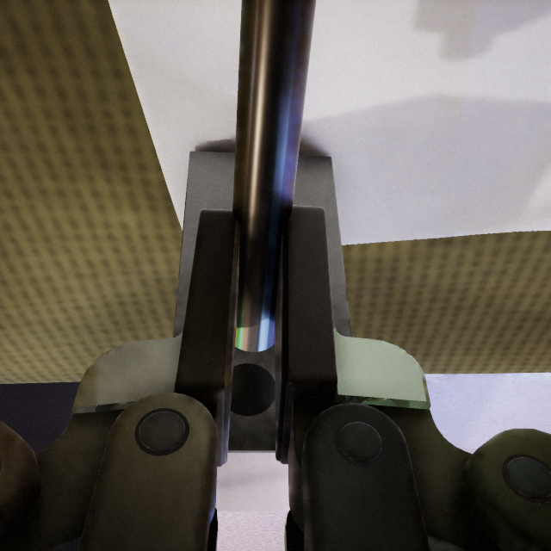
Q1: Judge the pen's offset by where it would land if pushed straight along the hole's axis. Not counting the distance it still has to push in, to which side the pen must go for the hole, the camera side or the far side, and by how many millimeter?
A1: To the camera side, 3.5 mm.
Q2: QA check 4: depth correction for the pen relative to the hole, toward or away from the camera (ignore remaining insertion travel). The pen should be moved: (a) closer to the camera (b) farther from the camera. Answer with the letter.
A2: a
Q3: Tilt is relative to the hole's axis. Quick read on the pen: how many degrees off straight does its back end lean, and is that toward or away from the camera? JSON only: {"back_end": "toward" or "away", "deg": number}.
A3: {"back_end": "away", "deg": 15.0}
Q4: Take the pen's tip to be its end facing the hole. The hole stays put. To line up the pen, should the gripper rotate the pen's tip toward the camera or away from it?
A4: Rotate the tip 15.0° away from the camera.
